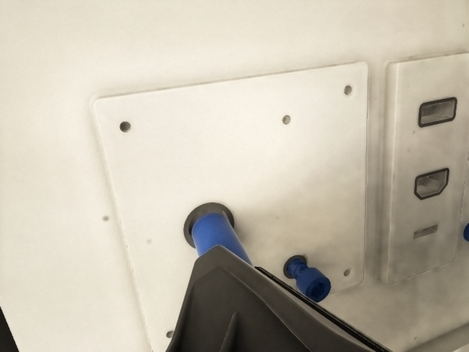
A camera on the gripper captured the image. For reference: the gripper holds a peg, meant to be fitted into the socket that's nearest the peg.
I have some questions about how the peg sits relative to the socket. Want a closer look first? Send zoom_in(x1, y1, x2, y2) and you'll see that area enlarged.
zoom_in(160, 190, 260, 290)
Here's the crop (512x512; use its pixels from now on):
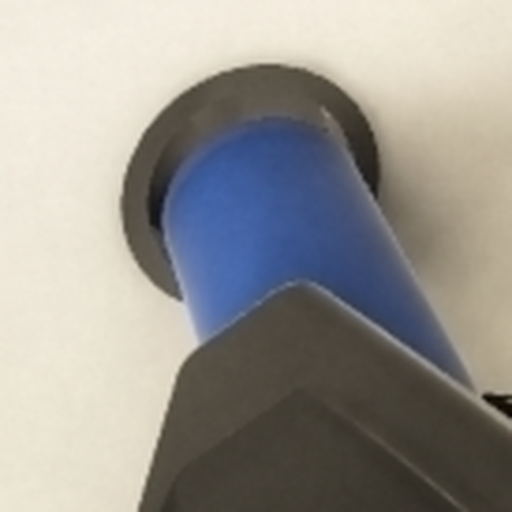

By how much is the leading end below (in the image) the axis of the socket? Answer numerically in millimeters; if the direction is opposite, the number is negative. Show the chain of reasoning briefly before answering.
Leading end at (262, 206), socket at (253, 191)
Gap along the axis ≈ 2.3 mm
Pushed straight in, it lands at (253, 193)
Its miss has a component of 2.3 px toward the bottom of the picture
Scale that way ≈ 11.55 px/mm
Offset = 2.3 / 11.55 = 0.2 mm
Final answer: 0.2

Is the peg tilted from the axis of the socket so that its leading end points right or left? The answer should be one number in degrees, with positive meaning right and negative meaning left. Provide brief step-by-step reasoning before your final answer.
Leading end at (262, 206)
10 mm back along its center line: (291, 275)
If it were straight, that would be at (300, 264)
The difference has a component of 8.9 px left
At about 13.28 px/mm, that's 8.9 / 13.28 = 0.7 mm
Its back end leans asin(0.7 / 10) = 4° that way, so its leading end points right
Final answer: 4

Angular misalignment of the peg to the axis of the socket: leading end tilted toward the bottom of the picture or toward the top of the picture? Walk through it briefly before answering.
Leading end at (262, 206)
10 mm back along its center line: (291, 275)
If it were straight, that would be at (300, 264)
The difference has a component of 9.5 px toward the bottom of the picture
At about 12.36 px/mm, that's 9.5 / 12.36 = 0.8 mm
Its back end leans asin(0.8 / 10) = 5° that way, so its leading end points toward the top of the picture
Final answer: up

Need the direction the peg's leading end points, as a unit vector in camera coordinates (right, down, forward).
[-0.28, -0.36, 0.89]

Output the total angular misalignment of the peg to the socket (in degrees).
6°
